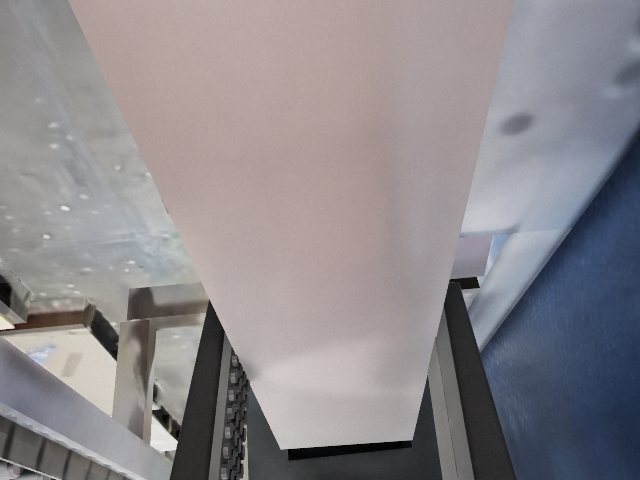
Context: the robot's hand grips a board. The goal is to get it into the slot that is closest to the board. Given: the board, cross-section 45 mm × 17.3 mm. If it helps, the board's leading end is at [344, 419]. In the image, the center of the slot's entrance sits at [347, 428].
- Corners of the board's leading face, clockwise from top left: [280, 399], [405, 390], [412, 440], [280, 449]
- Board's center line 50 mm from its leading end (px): [338, 362]
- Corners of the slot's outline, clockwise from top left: [283, 410], [403, 397], [412, 447], [287, 460]
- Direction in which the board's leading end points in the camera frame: [0.07, 0.58, 0.81]
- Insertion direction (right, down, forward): [-0.02, 0.52, 0.85]
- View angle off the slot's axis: 13 degrees

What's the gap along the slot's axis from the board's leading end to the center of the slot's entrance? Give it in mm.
Hard to tell when looking along the axis: roughly 1 to 24 mm. A look from the side would help.
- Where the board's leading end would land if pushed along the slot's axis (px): [342, 429]

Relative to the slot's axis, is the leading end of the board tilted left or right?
Right

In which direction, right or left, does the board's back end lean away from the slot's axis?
Left

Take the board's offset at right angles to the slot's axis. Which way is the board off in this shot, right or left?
It's off to the left.

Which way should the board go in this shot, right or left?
It should go right.

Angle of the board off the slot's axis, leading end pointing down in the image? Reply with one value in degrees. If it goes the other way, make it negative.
+4

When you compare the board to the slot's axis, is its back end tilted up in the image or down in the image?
Up

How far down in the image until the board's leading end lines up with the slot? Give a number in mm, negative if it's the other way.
-0.2

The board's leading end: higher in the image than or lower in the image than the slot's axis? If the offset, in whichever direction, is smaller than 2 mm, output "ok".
ok

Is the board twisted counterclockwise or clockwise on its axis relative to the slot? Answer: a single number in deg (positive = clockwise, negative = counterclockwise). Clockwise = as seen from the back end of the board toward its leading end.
+3

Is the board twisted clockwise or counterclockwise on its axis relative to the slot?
Clockwise
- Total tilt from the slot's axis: 6 degrees
